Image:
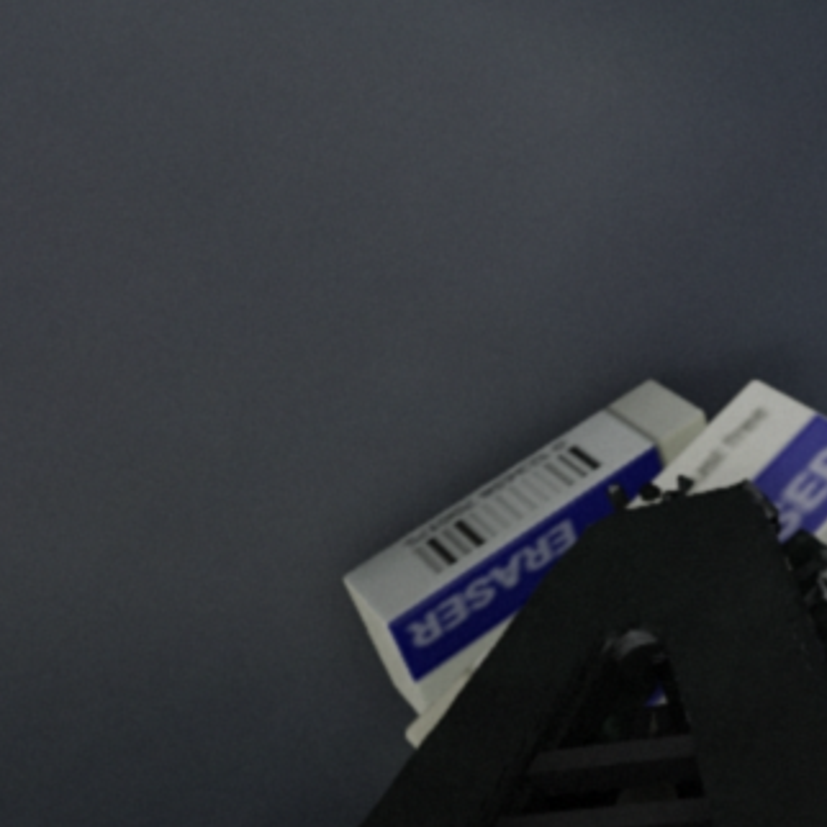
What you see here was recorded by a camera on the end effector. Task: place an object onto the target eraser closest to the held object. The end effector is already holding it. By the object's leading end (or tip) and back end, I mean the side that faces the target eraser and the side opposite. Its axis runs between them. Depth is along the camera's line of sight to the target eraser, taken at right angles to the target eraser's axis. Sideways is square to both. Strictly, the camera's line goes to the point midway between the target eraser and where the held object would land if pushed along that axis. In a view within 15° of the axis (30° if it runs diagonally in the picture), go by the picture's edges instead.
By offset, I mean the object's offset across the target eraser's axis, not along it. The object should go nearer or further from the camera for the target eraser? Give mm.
Further, 20.8 mm.

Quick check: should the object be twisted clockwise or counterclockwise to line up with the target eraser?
clockwise

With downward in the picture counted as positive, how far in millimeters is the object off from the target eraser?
-1.5 mm

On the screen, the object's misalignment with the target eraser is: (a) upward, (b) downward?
(a) upward
